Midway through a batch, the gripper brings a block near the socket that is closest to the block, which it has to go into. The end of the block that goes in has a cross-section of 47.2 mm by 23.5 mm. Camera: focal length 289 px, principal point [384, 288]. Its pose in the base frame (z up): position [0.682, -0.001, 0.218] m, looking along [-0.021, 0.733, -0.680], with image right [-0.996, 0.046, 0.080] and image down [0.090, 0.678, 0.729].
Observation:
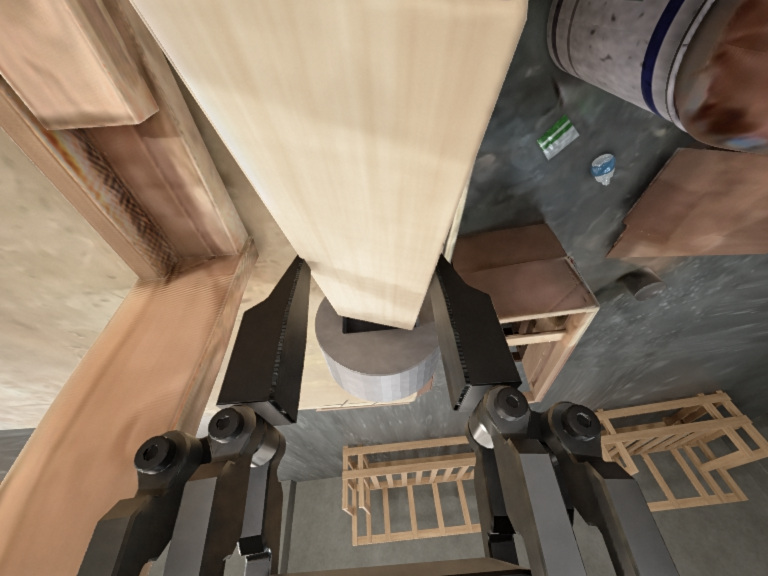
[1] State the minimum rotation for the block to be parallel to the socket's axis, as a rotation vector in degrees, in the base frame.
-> [23, 0, 0]

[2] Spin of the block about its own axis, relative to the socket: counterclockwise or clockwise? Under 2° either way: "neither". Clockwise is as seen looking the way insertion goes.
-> clockwise

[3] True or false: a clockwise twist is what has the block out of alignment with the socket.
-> True

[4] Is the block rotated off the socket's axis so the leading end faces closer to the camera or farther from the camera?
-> farther

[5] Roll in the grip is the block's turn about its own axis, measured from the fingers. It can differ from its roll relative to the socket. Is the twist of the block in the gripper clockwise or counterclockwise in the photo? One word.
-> clockwise

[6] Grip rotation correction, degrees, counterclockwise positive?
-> +16°

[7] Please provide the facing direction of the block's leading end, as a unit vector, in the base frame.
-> [-0.01, 0.92, -0.39]

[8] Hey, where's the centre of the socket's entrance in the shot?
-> [380, 314]

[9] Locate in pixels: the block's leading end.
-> [378, 305]

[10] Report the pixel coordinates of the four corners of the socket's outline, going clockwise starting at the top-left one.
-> [342, 303], [414, 296], [420, 326], [342, 334]

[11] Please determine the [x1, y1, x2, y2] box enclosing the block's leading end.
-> [337, 280, 419, 330]

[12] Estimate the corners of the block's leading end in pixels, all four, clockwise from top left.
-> [347, 280], [419, 295], [412, 330], [337, 315]

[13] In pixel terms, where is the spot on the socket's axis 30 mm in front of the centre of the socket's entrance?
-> [377, 282]

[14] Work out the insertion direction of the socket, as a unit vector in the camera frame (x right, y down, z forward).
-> [0.05, 0.68, 0.73]

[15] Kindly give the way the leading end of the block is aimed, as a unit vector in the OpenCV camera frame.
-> [0.02, 0.34, 0.94]

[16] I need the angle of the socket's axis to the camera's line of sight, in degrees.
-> 38

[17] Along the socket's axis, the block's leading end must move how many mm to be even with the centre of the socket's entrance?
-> 9.7 mm

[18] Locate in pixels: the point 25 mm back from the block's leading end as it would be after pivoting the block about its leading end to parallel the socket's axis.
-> [376, 276]

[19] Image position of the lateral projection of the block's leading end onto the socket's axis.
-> [379, 304]
